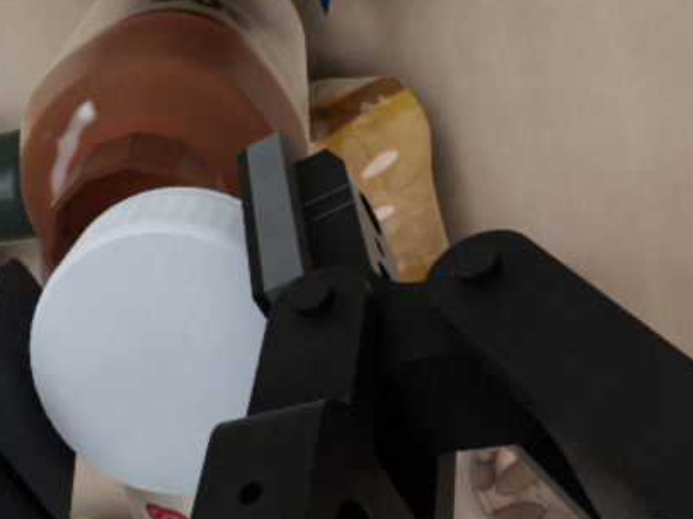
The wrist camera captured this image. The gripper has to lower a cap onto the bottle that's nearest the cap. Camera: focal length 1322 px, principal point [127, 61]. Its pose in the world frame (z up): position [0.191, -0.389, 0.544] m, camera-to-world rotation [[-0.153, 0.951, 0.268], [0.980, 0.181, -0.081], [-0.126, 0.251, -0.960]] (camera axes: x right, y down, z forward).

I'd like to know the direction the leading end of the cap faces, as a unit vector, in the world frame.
[0.07, 0.08, -0.99]
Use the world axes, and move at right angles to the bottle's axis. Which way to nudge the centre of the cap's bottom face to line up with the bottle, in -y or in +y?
-y
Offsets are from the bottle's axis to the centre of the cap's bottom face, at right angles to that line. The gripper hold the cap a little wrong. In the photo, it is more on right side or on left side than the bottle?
Right side
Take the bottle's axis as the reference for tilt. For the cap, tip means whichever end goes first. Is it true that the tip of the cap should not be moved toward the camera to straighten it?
No
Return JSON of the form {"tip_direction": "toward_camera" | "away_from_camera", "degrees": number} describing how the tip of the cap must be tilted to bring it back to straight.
{"tip_direction": "toward_camera", "degrees": 4}
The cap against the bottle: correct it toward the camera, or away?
away
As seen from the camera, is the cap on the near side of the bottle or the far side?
near
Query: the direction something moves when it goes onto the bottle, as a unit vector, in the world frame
[0.00, 0.00, -1.00]
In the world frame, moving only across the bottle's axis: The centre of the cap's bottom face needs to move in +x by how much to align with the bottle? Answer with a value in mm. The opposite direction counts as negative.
8
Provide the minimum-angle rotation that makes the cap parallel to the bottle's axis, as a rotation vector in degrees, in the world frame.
[-5, 4, 0]
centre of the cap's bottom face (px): [188, 310]
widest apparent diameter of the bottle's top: 187 px
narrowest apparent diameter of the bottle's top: 169 px
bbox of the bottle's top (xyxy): [43, 162, 227, 335]
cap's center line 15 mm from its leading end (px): [172, 348]
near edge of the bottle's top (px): [155, 164]
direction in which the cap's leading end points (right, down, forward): [0.19, -0.17, 0.97]
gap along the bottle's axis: 36 mm
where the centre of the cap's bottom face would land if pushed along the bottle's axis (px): [205, 221]
